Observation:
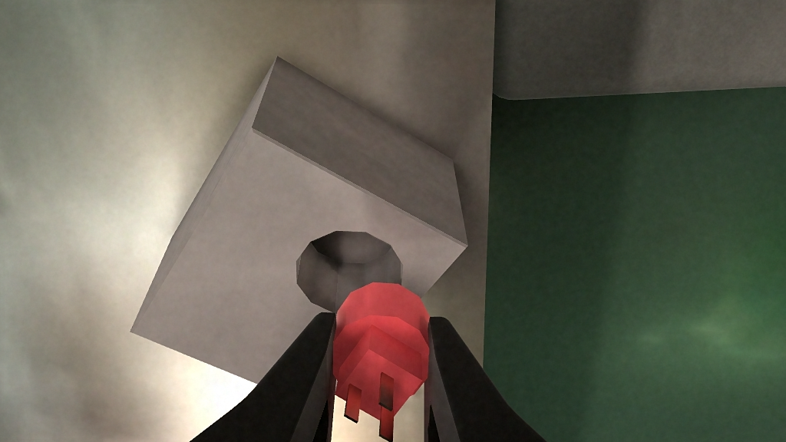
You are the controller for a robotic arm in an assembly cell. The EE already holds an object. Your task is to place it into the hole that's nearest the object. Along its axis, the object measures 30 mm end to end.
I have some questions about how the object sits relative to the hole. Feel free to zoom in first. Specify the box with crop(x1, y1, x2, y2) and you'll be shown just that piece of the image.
crop(170, 52, 560, 442)
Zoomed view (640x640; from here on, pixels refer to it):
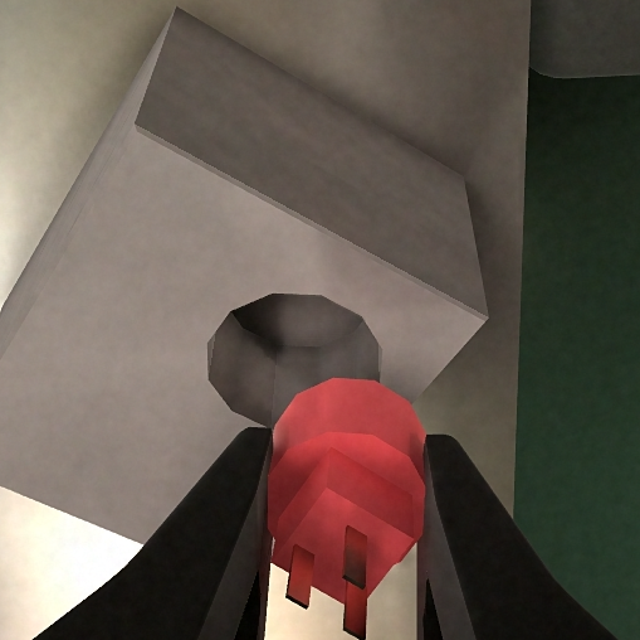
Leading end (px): [350, 443]
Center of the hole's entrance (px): [294, 365]
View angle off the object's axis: 28°
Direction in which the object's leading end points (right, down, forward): [0.02, -0.33, 0.95]
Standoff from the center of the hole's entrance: 13.6 mm
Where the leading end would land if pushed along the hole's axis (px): [349, 367]

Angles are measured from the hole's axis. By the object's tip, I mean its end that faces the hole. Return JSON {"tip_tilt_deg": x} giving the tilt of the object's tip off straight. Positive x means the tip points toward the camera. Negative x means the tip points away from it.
{"tip_tilt_deg": -15}

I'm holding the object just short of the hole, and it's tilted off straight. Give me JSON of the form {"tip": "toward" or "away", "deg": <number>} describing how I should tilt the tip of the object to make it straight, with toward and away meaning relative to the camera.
{"tip": "toward", "deg": 15}

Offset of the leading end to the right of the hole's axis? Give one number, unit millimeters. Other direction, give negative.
6.8

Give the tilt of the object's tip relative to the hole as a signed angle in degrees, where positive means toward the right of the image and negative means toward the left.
+3°

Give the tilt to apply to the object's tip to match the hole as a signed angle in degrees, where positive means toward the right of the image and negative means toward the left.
-3°
